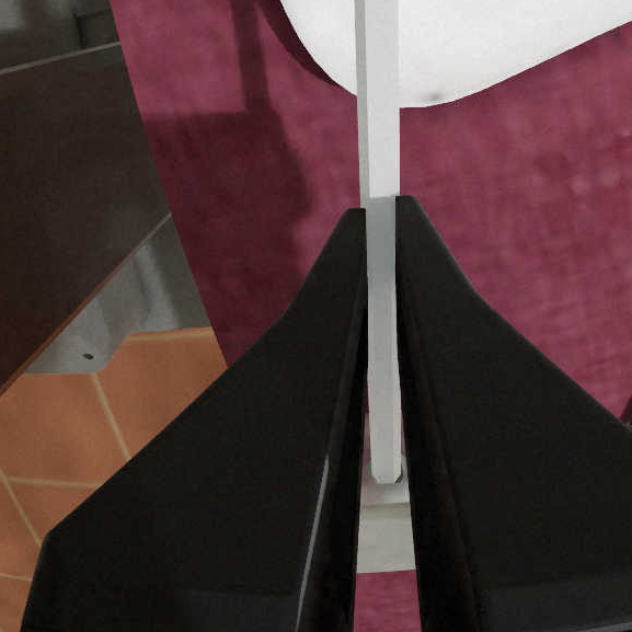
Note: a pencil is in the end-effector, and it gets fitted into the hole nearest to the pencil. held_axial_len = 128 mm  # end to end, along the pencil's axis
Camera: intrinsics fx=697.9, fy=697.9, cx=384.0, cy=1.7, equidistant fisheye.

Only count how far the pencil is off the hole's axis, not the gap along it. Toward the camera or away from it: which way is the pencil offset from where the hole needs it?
Toward
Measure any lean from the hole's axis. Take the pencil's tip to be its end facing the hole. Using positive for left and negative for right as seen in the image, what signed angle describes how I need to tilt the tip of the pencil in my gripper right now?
-7°
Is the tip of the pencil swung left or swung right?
It's swung left.
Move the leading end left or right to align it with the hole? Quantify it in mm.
right, 1 mm
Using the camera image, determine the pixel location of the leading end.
(386, 474)
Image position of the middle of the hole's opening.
(387, 467)
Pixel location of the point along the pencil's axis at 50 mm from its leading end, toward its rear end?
(382, 307)
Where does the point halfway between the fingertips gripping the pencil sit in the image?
(380, 231)
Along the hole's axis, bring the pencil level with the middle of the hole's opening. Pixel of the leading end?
(387, 478)
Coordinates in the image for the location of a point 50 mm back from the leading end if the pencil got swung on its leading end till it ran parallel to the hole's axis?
(349, 311)
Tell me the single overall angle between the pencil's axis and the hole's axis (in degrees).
7 deg
